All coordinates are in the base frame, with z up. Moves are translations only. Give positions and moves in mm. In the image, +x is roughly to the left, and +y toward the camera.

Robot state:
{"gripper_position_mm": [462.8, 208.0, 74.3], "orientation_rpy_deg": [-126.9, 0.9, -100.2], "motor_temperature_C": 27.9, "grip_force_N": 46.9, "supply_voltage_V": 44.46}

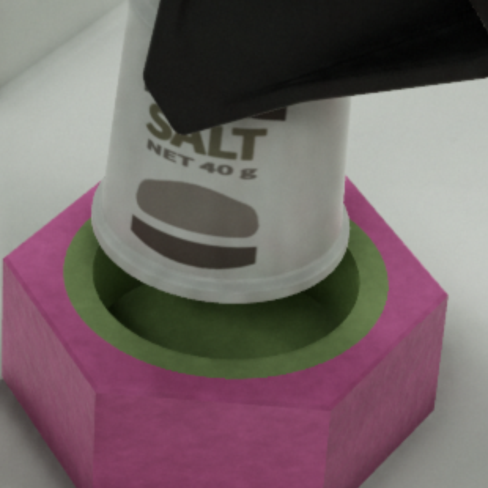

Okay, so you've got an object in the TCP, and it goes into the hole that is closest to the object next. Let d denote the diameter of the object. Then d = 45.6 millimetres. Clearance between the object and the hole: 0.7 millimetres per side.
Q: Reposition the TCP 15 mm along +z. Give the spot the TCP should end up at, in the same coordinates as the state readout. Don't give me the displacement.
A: [462.8, 208.0, 89.3]

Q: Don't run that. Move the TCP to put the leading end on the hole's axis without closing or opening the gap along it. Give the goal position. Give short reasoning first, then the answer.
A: Now at [462.8, 208.0, 74.3]
Move by [-3.0, 8.1, 0.0]
x: 462.8 - 3.0 = 459.8
y: 208.0 + 8.1 = 216.1
z: 74.3 + 0.0 = 74.3
So: [459.8, 216.1, 74.3]
